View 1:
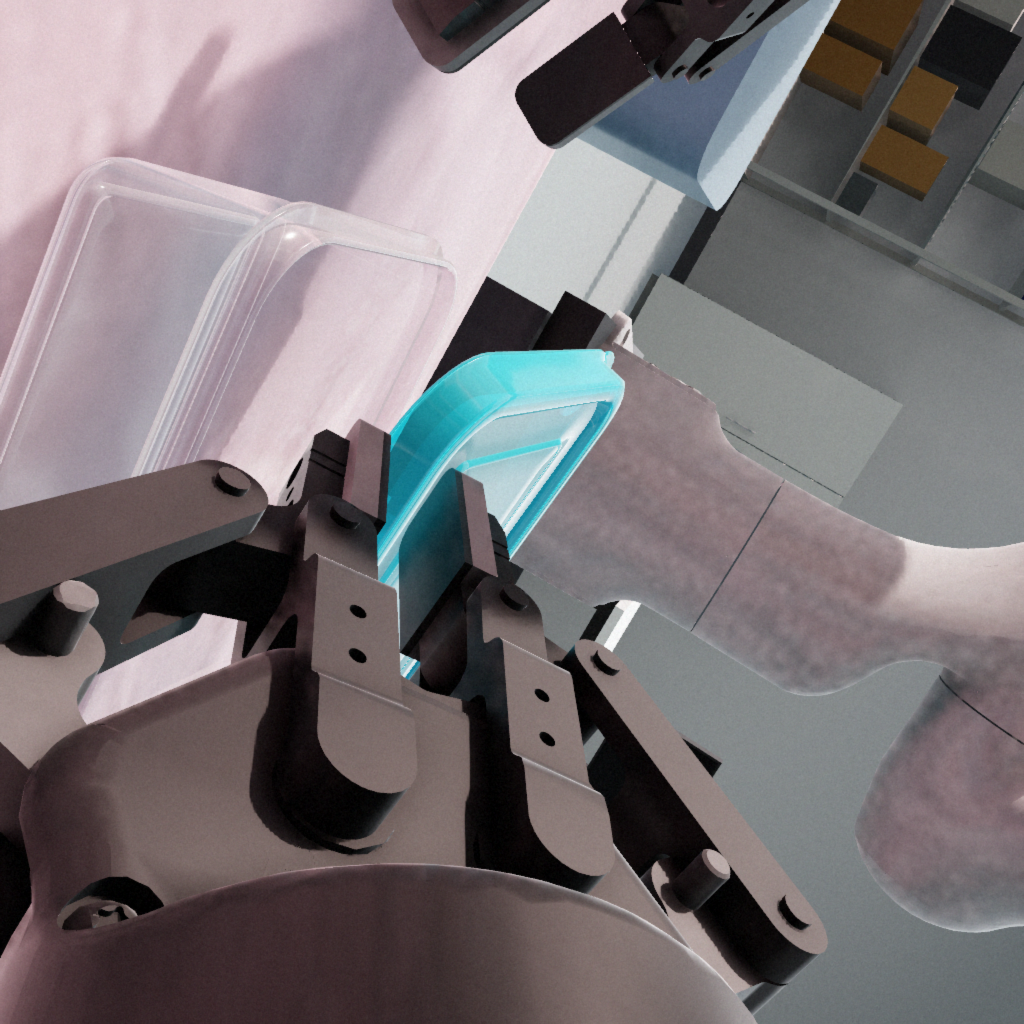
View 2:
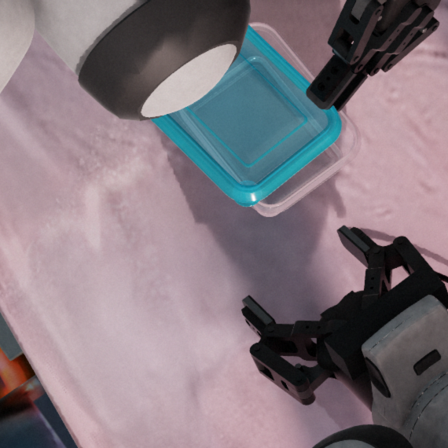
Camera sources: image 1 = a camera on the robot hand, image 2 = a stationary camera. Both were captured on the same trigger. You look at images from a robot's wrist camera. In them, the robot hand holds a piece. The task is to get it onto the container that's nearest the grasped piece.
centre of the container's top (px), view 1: [283, 501]
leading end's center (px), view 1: [395, 577]
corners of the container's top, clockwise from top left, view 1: [291, 222], [475, 265], [278, 665], [42, 797]
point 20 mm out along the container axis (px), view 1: [350, 544]
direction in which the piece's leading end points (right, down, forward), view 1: [-0.74, -0.64, 0.23]
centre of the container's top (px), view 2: [264, 113]
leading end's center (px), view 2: [235, 107]
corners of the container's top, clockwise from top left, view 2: [159, 85], [261, 12], [368, 141], [266, 217]
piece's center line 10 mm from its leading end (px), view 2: [235, 100]
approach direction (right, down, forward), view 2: [-0.03, 0.29, 0.96]
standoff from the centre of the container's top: 28.0 mm
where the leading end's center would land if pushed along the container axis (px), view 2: [234, 119]
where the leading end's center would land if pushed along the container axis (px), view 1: [308, 522]
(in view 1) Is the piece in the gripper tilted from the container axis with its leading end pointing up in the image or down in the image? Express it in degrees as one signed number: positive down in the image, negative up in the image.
-9
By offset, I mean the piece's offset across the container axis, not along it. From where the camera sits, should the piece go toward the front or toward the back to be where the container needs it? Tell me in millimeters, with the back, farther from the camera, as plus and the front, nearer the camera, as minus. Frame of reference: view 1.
-23.0 mm
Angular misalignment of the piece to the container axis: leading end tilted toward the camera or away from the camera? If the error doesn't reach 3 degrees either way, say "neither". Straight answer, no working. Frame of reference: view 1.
neither
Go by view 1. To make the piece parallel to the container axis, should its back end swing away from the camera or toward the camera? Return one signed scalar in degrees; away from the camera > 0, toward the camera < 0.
+1
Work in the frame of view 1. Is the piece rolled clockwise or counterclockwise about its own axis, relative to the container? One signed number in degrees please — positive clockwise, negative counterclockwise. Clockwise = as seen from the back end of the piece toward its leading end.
-4
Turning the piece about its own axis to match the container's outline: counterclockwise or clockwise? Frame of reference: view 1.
clockwise
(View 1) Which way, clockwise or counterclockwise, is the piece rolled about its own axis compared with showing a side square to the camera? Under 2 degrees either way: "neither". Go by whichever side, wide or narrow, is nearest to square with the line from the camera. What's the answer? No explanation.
counterclockwise
